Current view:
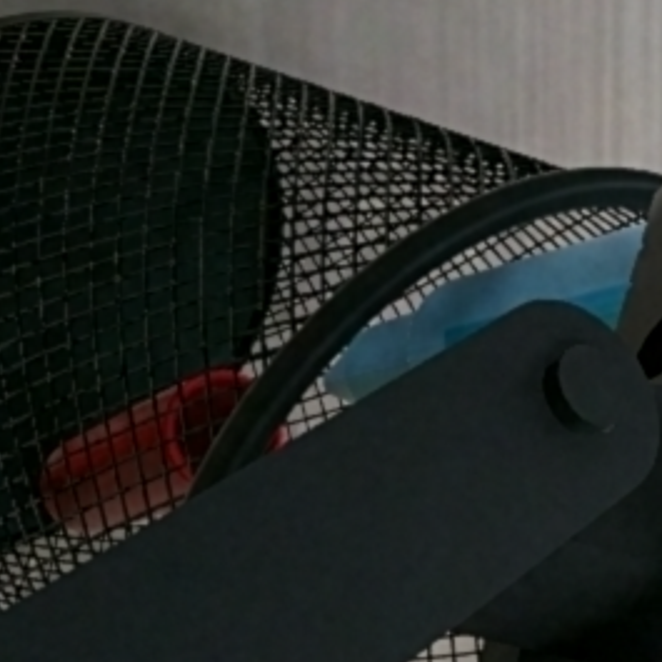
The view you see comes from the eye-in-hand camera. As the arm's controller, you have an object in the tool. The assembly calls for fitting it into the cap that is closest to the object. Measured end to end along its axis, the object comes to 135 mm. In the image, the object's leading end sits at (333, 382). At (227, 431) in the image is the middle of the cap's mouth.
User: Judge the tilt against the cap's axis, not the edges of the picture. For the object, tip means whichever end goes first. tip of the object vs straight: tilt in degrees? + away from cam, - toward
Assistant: +6°

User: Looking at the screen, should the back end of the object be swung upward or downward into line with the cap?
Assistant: upward

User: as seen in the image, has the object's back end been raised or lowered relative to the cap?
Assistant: it's been lowered.

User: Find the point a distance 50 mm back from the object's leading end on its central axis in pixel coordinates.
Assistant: (543, 333)

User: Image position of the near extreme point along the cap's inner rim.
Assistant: (179, 450)

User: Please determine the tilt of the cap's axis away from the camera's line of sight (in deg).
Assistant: 28°

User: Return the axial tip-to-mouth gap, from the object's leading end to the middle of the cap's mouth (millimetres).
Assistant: 28 mm

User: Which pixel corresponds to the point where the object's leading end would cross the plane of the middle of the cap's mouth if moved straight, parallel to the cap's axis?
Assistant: (226, 425)
